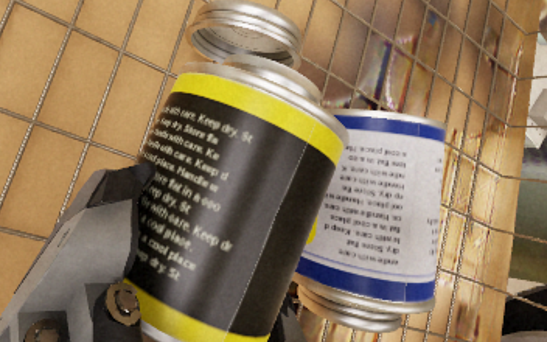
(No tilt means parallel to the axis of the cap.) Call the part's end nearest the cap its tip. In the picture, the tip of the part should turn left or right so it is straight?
left

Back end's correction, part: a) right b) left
a

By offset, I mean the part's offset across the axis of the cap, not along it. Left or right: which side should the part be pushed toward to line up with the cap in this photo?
left

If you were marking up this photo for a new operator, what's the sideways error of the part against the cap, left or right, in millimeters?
Right, 14.7 mm

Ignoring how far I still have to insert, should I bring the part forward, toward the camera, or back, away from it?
I should bring it back.

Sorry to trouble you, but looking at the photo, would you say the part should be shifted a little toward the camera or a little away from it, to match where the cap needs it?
away
